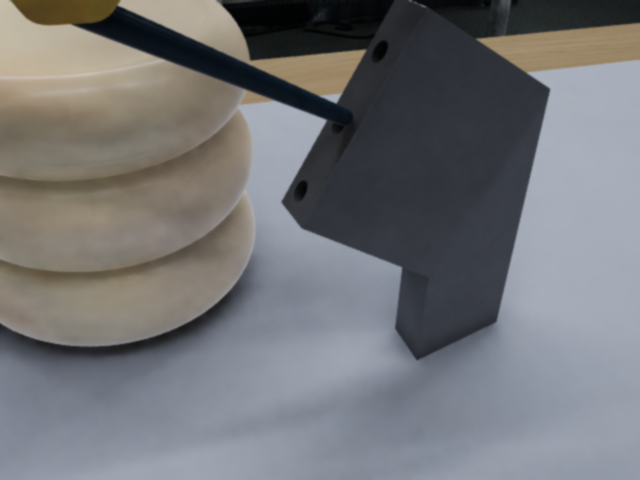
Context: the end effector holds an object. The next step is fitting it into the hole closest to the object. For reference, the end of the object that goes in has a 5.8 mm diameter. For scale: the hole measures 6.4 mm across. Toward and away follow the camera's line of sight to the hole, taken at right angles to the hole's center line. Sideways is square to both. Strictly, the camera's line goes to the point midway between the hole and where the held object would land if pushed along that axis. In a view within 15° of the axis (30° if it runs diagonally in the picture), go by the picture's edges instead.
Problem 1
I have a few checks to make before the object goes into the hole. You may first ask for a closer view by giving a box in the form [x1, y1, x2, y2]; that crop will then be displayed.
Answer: [260, 50, 390, 180]
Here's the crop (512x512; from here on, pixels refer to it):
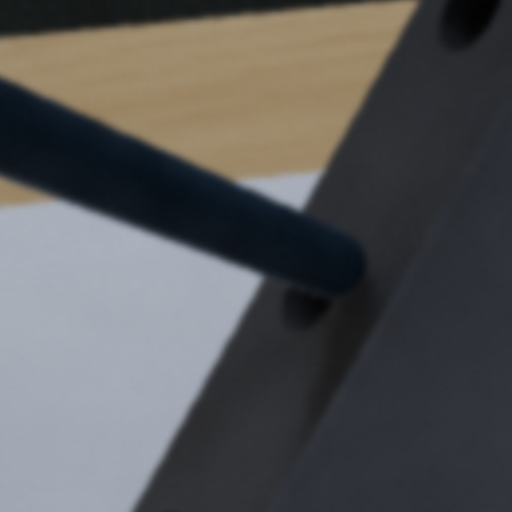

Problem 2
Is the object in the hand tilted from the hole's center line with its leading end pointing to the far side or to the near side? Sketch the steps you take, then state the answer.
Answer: Leading end at (358, 274)
20 mm back along its center line: (110, 173)
If it were straight, that would be at (112, 149)
The difference has a component of 6.7 px to the near side
At about 6.91 px/mm, that's 6.7 / 6.91 = 1.0 mm
Its rear end leans asin(1.0 / 20) = 3° that way, so its leading end points to the far side
Final answer: Far side

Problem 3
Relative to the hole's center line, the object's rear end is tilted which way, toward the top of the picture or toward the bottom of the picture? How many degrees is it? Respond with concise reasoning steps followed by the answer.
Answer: Leading end at (358, 274)
20 mm back along its center line: (110, 173)
If it were straight, that would be at (112, 149)
The difference has a component of 22.4 px toward the bottom of the picture
At about 16.24 px/mm, that's 22.4 / 16.24 = 1.4 mm
Its rear end leans asin(1.4 / 20) = 4° that way, so its leading end points toward the top of the picture
Final answer: Down, 4°

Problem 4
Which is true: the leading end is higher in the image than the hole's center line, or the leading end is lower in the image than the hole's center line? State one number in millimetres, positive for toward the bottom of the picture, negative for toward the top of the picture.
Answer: -2.3

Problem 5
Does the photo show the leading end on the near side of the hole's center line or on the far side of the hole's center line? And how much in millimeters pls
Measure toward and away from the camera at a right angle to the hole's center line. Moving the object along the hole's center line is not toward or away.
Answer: Near side, 5.8 mm

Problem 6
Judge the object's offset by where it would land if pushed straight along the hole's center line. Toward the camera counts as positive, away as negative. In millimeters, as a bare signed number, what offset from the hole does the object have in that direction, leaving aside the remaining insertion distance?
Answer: 5.8

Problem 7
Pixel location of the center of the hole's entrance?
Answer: (310, 289)

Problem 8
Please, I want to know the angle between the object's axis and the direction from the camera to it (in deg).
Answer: 57°

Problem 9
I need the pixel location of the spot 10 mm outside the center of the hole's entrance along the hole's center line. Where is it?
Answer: (194, 230)

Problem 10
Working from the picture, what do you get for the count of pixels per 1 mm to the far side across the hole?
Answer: 7.3

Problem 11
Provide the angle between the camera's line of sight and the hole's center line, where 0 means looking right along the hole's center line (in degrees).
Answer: 60°

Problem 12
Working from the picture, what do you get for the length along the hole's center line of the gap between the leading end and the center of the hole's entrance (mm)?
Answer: 0.6 mm

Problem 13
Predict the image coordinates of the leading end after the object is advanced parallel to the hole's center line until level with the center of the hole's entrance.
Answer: (365, 278)

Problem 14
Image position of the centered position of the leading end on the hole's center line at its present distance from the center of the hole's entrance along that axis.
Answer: (304, 285)
